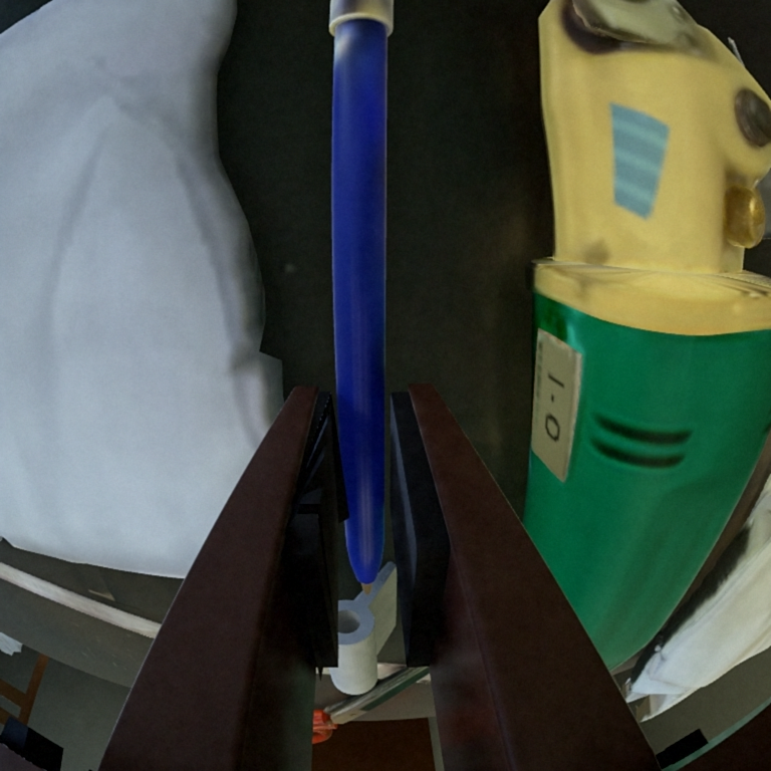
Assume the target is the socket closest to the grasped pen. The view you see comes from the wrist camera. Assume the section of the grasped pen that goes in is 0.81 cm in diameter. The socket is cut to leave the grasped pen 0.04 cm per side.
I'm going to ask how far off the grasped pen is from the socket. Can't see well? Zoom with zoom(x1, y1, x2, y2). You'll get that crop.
zoom(260, 510, 440, 690)
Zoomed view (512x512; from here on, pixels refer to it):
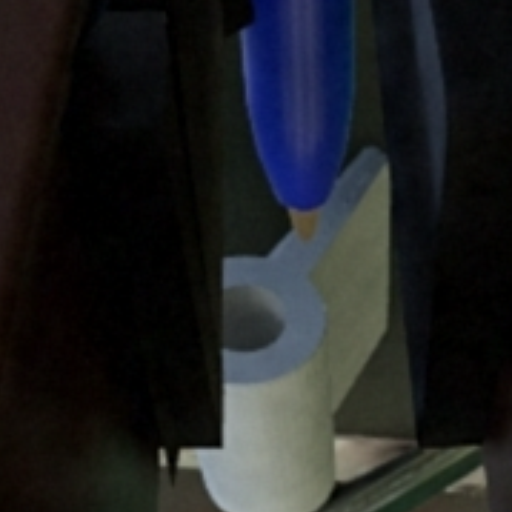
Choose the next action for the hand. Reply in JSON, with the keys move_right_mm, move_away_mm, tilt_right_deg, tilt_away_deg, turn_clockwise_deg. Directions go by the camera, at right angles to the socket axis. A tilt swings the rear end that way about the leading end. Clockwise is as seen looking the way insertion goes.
{"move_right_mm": -6.6, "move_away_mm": 5.6, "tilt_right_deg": -1, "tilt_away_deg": 0, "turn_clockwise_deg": 0}
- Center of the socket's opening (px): (244, 318)
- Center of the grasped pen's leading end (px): (306, 244)
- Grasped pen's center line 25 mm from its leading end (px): (297, 45)
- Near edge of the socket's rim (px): (247, 352)
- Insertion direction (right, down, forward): [0.01, 0.93, 0.38]
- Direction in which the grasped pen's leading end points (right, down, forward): [0.00, 0.93, 0.38]
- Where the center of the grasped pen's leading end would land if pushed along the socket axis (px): (314, 355)
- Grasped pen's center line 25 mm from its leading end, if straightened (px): (293, 45)
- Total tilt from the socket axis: 1°
